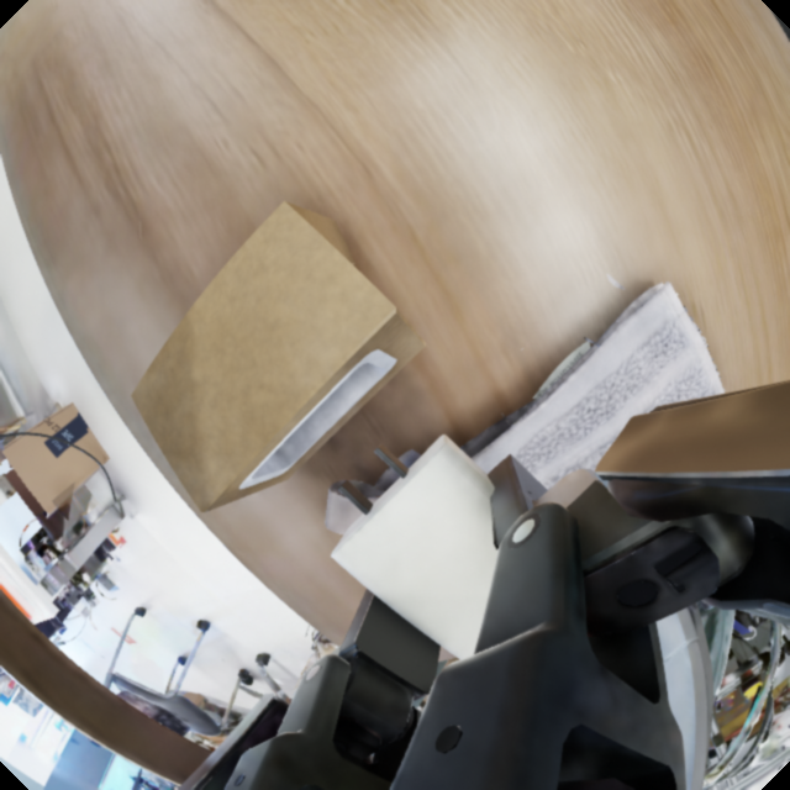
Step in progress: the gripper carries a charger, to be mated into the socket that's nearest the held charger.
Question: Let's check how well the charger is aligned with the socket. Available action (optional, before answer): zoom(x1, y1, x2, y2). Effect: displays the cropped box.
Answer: zoom(210, 250, 560, 600)
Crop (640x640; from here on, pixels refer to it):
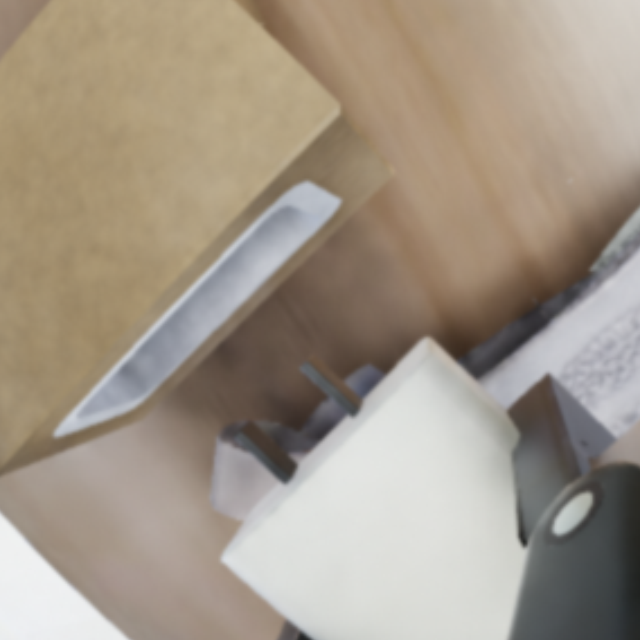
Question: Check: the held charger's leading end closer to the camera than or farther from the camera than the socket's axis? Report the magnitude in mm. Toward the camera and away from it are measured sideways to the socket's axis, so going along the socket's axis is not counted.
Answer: 1.7 mm farther
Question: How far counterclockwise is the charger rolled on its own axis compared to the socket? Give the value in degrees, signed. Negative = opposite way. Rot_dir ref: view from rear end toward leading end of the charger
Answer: -2
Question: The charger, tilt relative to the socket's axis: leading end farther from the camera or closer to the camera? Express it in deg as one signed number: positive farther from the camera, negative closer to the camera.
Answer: -4
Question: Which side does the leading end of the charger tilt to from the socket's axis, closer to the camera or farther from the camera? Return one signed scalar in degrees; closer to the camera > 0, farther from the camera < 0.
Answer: 4
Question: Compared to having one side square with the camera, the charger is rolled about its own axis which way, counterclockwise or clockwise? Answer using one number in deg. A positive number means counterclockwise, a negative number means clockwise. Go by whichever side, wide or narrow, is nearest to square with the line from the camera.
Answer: 17
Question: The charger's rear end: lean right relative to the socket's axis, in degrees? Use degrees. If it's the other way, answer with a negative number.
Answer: 5
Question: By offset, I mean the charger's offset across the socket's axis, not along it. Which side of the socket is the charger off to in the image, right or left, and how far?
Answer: Right, 0.7 mm
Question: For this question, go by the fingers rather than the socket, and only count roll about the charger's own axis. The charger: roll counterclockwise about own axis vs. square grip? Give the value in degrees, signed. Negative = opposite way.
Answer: -9
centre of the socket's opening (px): (200, 316)
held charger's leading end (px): (274, 395)
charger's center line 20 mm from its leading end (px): (386, 500)
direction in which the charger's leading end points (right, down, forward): [-0.72, -0.69, 0.07]
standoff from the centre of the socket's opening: 13.7 mm
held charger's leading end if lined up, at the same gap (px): (269, 397)
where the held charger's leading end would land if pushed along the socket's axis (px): (205, 315)
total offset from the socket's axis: 1.8 mm
